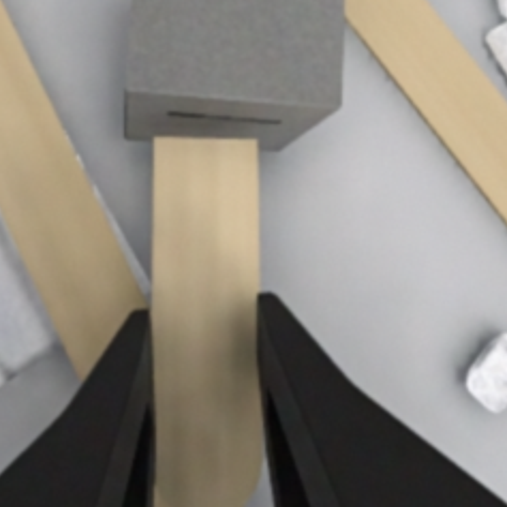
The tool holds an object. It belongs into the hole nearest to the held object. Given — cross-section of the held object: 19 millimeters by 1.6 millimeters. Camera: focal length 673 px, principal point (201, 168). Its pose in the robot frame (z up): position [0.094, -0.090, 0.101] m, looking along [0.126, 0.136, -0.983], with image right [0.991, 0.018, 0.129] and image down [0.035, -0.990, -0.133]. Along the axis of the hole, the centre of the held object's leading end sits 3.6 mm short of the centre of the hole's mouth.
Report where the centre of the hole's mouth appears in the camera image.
(224, 118)

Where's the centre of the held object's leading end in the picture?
(205, 139)

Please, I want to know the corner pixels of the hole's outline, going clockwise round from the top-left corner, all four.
(168, 111), (283, 120), (278, 124), (166, 115)

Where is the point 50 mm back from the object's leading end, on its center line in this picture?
(206, 425)

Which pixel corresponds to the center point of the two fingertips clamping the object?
(204, 328)

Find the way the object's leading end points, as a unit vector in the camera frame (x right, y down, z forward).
[0.00, -0.98, 0.17]

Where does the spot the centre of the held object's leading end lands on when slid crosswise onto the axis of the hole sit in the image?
(223, 137)

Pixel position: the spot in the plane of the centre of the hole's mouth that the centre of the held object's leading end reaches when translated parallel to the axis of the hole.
(206, 120)

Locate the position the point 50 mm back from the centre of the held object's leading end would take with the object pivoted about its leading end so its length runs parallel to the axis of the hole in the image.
(188, 422)

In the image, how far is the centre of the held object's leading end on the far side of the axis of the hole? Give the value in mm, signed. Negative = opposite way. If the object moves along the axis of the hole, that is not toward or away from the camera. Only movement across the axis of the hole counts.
2.6

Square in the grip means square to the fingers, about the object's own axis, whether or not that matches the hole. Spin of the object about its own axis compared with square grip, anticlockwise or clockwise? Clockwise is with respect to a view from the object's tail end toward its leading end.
Clockwise

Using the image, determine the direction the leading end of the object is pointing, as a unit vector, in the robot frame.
[-0.02, 1.00, -0.04]

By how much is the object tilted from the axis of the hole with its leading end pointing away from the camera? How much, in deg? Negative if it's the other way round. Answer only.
2

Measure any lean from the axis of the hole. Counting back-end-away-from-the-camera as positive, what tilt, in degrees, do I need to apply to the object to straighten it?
2 degrees

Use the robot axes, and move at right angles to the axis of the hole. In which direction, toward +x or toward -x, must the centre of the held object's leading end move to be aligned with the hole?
+x

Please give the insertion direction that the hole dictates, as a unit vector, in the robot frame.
[0.04, 1.00, 0.00]

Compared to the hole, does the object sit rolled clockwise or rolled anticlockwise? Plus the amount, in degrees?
Clockwise, 1 deg

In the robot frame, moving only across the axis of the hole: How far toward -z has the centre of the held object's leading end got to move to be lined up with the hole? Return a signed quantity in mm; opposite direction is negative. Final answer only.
-3.1
